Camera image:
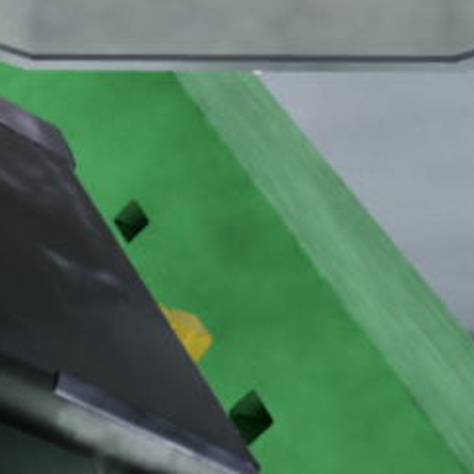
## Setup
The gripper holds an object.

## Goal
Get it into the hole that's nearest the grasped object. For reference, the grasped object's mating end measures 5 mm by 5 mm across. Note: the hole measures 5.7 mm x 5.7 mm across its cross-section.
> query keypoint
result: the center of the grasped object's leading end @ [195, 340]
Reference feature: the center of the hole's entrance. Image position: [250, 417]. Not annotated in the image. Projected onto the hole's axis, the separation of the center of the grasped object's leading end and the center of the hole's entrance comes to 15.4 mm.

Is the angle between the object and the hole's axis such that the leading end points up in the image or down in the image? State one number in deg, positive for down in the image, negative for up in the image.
0
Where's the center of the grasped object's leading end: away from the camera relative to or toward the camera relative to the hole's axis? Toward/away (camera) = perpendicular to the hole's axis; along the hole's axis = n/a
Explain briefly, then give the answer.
Leading end at [195, 340], hole at [250, 417]
Gap along the axis ≈ 15.4 mm
Pushed straight in, it lands at [249, 358]
Its miss has a component of 10.1 px away from the camera
Scale that way ≈ 6.02 px/mm
Offset = 10.1 / 6.02 = 1.7 mm
Answer: away
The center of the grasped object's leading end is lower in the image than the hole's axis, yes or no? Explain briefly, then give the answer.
Leading end at [195, 340], hole at [250, 417]
Gap along the axis ≈ 15.4 mm
Pushed straight in, it lands at [249, 358]
Its miss has a component of 56.7 px up in the image
Scale that way ≈ 7.23 px/mm
Offset = 56.7 / 7.23 = 7.8 mm
Answer: no
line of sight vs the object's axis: 40°
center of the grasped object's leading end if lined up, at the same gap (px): [194, 402]
